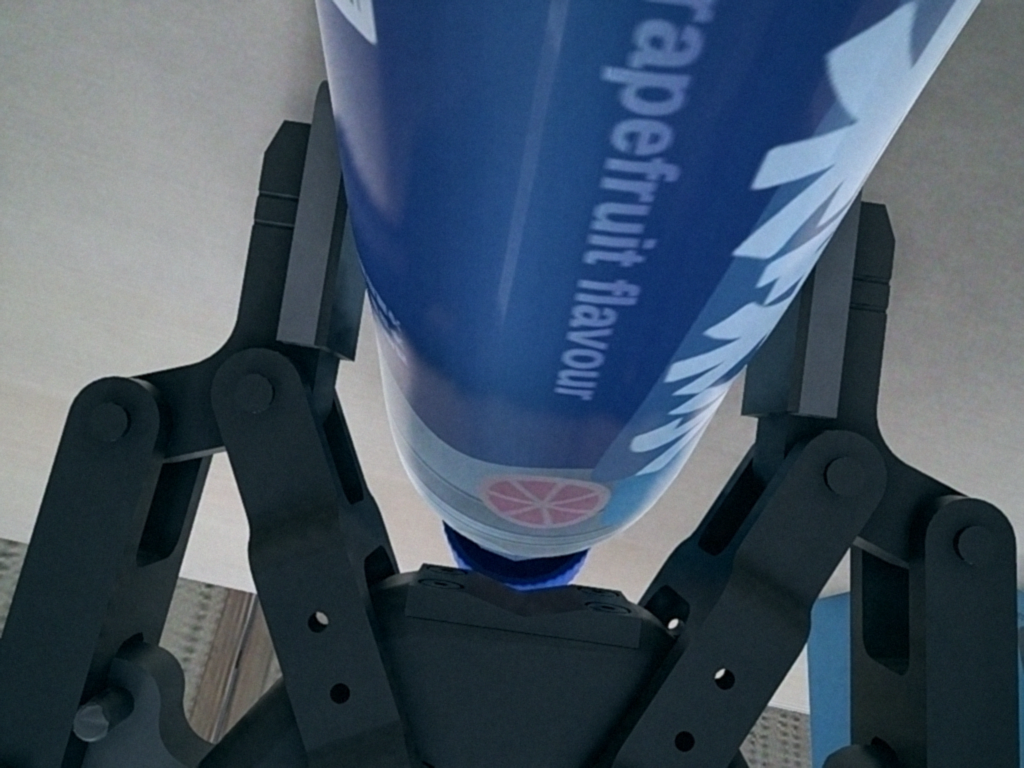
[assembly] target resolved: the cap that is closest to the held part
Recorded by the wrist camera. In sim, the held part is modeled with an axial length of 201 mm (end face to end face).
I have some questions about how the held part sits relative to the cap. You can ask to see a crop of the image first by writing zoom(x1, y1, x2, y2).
zoom(270, 140, 830, 700)
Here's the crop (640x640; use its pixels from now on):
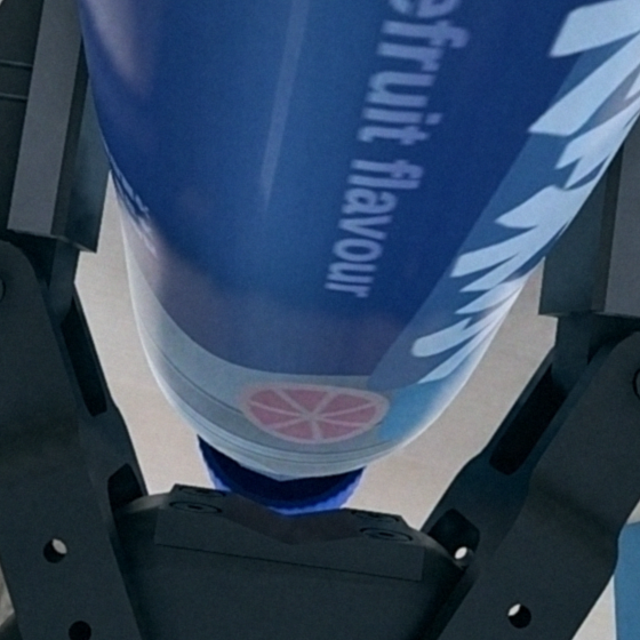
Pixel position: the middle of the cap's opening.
(286, 421)
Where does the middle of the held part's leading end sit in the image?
(288, 404)
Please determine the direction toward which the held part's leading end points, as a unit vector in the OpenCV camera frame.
[-0.06, 0.48, 0.88]
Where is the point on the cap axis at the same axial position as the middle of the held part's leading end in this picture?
(286, 417)
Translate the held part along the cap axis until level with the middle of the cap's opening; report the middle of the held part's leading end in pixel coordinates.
(287, 409)
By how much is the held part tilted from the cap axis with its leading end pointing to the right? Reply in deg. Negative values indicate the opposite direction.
-3
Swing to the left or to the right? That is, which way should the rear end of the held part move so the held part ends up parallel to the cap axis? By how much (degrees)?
3° left
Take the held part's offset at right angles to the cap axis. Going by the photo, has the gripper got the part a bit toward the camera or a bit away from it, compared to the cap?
A bit away from the camera, 3.0 mm.
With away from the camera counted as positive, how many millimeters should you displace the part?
-3.0 mm
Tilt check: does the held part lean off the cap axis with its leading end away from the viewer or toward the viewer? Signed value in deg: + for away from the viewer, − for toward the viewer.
+1
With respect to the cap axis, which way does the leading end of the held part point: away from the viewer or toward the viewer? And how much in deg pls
1° away
